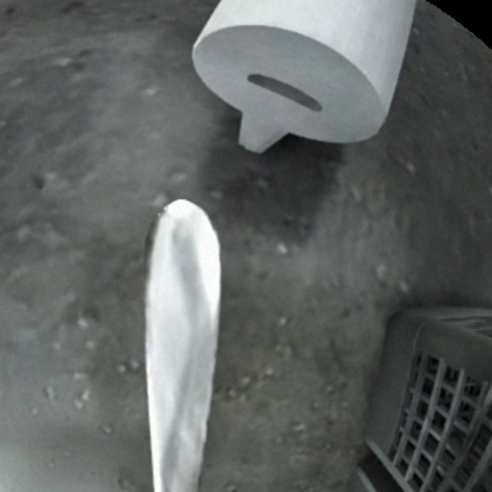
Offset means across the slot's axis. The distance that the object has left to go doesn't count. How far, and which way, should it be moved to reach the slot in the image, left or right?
8.3 mm right
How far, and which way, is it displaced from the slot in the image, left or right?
8.3 mm left
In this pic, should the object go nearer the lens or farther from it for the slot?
Farther
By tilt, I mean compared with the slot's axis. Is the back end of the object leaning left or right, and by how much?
Right, 20°
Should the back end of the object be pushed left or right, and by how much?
Left, 20°
